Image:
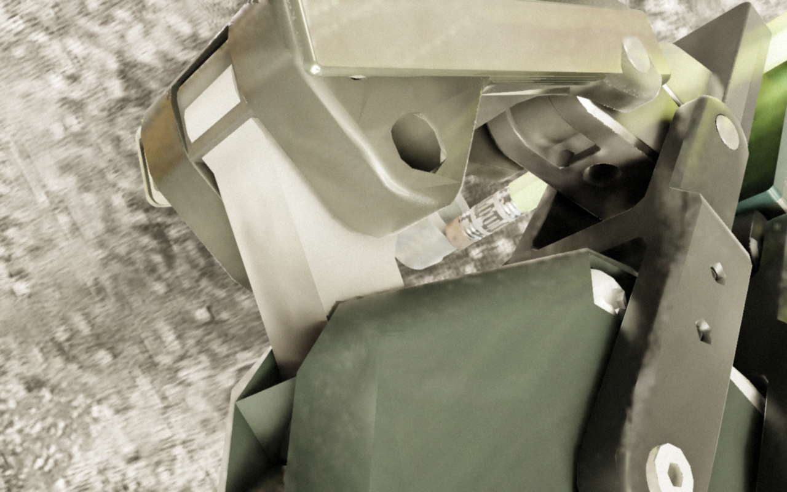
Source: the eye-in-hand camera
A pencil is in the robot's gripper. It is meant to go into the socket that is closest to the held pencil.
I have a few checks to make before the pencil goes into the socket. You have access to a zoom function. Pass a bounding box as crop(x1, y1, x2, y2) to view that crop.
crop(390, 170, 560, 340)
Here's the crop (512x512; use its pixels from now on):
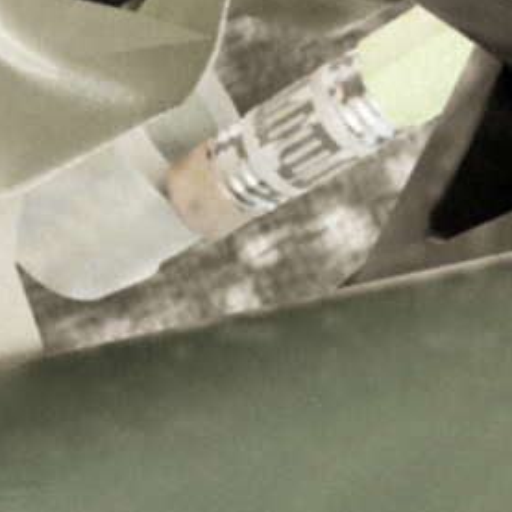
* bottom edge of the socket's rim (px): [211, 175]
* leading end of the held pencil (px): [193, 202]
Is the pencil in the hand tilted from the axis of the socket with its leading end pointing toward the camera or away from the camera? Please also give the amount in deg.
toward, 1°
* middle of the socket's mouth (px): [178, 122]
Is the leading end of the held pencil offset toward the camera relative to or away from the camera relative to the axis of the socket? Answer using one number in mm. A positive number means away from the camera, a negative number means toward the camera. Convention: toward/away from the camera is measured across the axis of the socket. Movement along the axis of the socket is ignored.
-5
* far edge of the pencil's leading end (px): [213, 189]
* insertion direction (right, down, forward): [-0.68, 0.43, 0.60]
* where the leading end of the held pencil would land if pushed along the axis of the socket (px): [188, 204]
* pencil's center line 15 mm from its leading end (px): [343, 111]
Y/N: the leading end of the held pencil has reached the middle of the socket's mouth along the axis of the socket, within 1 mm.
yes
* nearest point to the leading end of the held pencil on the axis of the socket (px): [183, 119]
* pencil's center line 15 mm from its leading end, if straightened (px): [341, 112]
